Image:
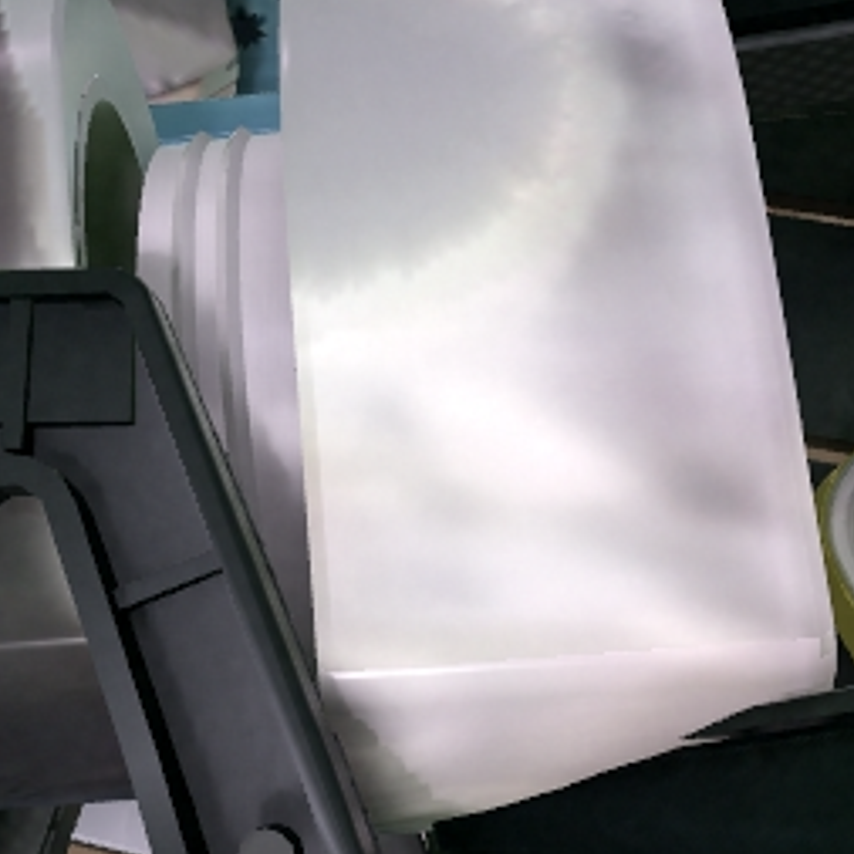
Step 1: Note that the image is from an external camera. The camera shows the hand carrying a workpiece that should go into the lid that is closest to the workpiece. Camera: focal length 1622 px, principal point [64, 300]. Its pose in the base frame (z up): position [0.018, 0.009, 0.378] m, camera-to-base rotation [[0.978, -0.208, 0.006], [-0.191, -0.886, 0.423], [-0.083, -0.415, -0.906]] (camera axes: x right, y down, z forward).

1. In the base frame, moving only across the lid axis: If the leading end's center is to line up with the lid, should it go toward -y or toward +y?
+y

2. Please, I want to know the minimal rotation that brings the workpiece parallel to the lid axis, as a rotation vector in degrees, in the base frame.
[0, 1, 3]

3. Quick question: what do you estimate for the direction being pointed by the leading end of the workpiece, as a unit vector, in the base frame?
[-0.97, 0.20, -0.17]

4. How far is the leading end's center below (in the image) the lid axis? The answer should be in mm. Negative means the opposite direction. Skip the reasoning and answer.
2.8

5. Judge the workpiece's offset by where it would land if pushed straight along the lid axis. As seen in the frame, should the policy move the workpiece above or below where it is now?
Above

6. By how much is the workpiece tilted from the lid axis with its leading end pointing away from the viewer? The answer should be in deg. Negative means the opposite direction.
2

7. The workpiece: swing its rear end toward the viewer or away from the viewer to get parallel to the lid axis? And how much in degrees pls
Away, 2°

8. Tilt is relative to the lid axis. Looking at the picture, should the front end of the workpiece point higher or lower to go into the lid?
lower

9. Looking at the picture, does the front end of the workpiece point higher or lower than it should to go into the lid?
higher
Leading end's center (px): [193, 411]
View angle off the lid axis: 82°
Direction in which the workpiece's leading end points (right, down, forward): [-0.97, 0.10, 0.23]
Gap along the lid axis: 2.6 mm
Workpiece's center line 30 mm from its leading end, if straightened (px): [660, 350]
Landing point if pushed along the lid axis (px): [154, 416]
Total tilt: 4°
